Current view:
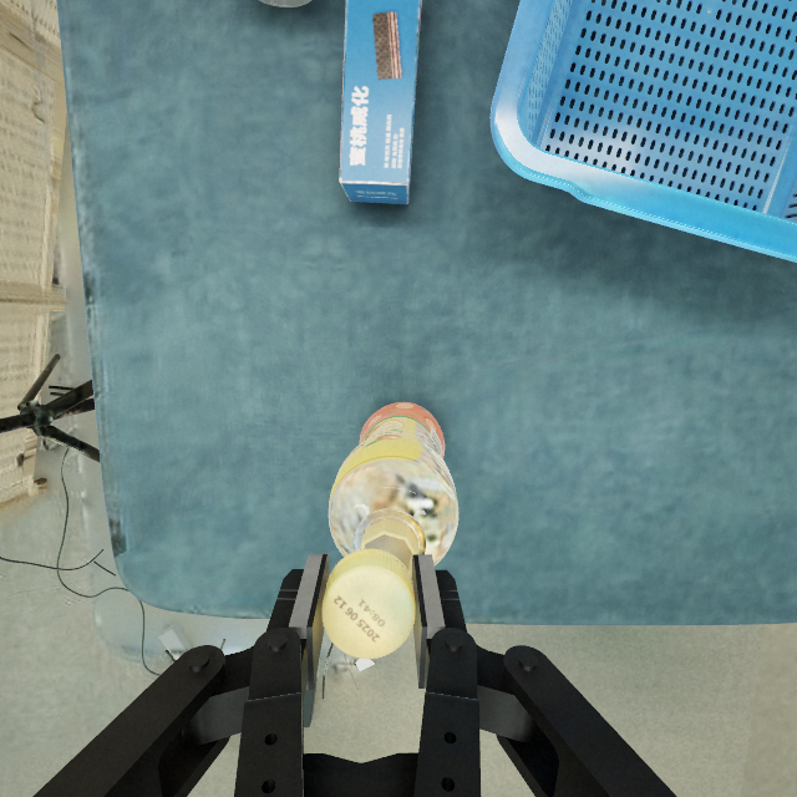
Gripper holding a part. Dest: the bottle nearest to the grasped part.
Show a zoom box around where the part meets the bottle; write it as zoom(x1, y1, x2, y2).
zoom(280, 510, 460, 690)
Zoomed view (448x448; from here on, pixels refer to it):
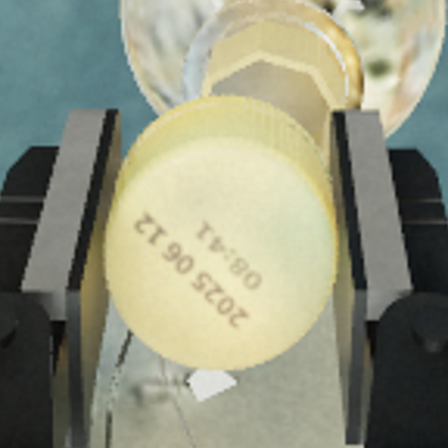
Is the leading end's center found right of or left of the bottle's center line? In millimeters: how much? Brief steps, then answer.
Leading end at [224, 203], bottle at [267, 124]
Gap along the axis ≈ 28.0 mm
Pushed straight on, it lands at [241, 109]
Its miss has a component of 28.2 px left
Scale that way ≈ 6.12 px/mm
Offset = 28.2 / 6.12 = 4.6 mm
So: 4.6 mm left
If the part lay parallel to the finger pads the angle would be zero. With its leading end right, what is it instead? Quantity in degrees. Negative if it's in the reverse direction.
0
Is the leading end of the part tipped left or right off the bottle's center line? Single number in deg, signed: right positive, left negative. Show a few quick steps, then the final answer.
Leading end at [224, 203]
10 mm back along its center line: [222, 235]
If it were straight, that would be at [216, 245]
The difference has a component of 4.0 px right
At about 7.59 px/mm, that's 4.0 / 7.59 = 0.5 mm
Its rear end leans asin(0.5 / 10) = 3° that way, so its leading end points left
So: -3
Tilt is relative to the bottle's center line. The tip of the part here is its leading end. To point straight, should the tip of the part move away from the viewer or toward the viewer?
toward
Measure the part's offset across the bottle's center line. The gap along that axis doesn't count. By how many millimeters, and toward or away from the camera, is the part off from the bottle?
1.9 mm toward the camera.
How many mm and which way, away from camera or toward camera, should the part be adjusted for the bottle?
1.9 mm away from the camera.
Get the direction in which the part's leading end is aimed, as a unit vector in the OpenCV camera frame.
[-0.03, -0.01, 1.00]
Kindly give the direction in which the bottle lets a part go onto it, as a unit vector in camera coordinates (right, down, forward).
[0.04, -0.15, 0.99]
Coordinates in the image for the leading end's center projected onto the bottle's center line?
[254, 221]
